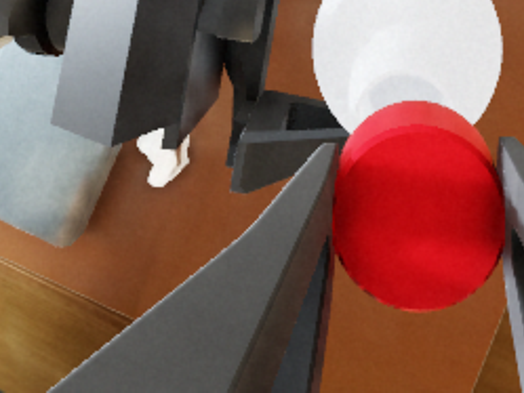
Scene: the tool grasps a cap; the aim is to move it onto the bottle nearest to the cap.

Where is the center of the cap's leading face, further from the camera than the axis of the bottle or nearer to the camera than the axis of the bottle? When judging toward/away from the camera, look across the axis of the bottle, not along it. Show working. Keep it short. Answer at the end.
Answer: Leading end at (416, 181), bottle at (404, 121)
Gap along the axis ≈ 24.3 mm
Pushed straight on, it lands at (415, 136)
Its miss has a component of 14.7 px further from the camera
Scale that way ≈ 4.29 px/mm
Offset = 14.7 / 4.29 = 3.4 mm
So: Further

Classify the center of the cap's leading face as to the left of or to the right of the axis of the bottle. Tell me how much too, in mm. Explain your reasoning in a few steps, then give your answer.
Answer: Leading end at (416, 181), bottle at (404, 121)
Gap along the axis ≈ 24.3 mm
Pushed straight on, it lands at (415, 136)
Its miss has a component of 10.3 px to the right
Scale that way ≈ 4.18 px/mm
Offset = 10.3 / 4.18 = 2.5 mm
So: 2.5 mm right

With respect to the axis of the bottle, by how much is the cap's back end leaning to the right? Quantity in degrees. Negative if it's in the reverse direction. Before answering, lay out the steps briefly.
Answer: Leading end at (416, 181)
10 mm back along its center line: (417, 204)
If it were straight, that would be at (416, 205)
The difference has a component of 1.0 px to the right
At about 5.61 px/mm, that's 1.0 / 5.61 = 0.2 mm
Its back end leans asin(0.2 / 10) = 1° that way, so its leading end points to the left
So: 1
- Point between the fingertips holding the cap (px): (417, 169)
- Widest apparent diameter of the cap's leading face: 165 px
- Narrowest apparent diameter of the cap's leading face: 158 px
